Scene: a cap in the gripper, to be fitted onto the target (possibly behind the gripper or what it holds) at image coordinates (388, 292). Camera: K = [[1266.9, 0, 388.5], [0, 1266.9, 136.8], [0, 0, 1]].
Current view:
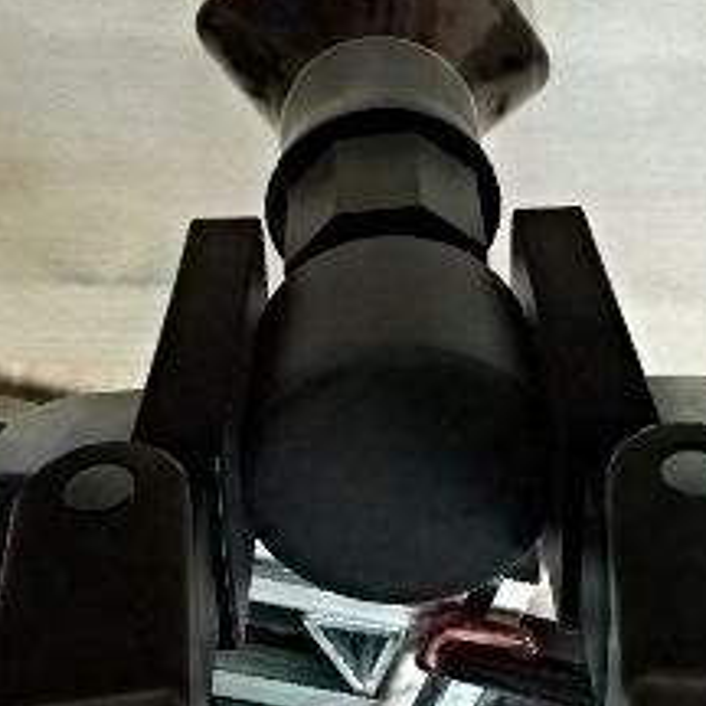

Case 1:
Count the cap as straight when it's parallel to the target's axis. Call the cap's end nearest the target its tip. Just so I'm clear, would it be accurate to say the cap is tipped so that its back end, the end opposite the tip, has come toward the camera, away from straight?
Yes
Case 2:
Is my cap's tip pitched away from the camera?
Yes.
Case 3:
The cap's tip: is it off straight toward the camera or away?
Away, by 5°.
